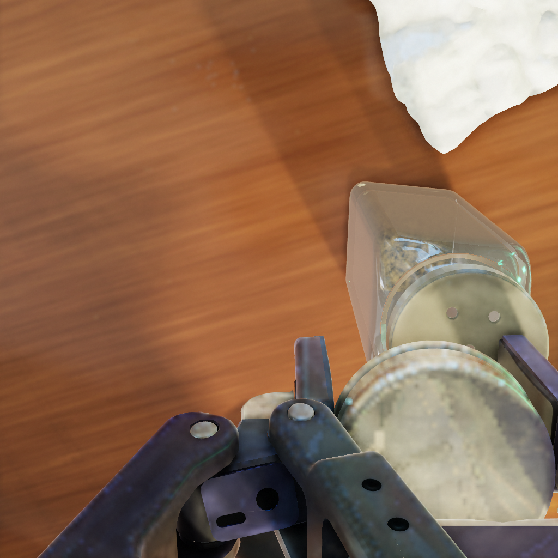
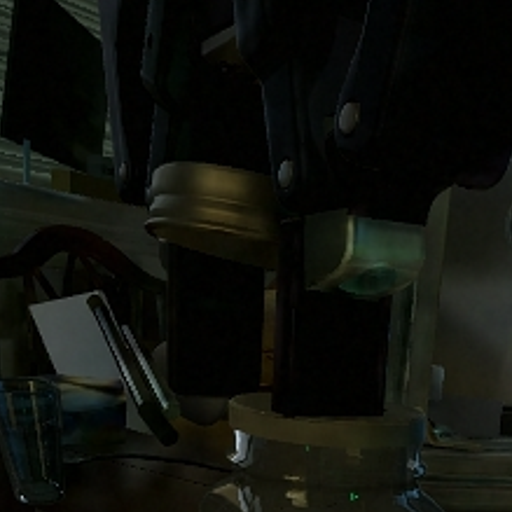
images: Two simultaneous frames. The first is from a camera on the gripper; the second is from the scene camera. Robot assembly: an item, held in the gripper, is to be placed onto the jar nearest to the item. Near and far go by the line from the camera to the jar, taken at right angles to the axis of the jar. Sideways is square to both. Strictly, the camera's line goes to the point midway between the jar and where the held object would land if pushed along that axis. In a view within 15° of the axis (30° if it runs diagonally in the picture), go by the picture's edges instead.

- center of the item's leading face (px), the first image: [434, 446]
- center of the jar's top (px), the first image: [468, 351]
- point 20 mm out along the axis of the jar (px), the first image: [495, 387]
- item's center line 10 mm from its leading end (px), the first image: [446, 467]
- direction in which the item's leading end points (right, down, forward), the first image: [0.00, -0.18, 0.98]
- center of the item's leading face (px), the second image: [260, 257]
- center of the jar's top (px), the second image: [328, 404]
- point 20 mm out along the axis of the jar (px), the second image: [336, 306]
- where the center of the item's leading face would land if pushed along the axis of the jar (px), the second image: [252, 394]
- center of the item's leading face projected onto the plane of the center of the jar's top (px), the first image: [407, 387]
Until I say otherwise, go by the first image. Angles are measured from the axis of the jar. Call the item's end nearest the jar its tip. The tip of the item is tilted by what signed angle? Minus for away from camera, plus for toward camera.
-6°
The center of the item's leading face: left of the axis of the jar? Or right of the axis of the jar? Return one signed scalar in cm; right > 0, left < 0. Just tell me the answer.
-1.78
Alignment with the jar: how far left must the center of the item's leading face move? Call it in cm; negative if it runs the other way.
-1.78
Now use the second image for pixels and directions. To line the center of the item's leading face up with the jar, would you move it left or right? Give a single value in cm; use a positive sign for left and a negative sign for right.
-1.60
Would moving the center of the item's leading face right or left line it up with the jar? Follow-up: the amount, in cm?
right, 1.60 cm
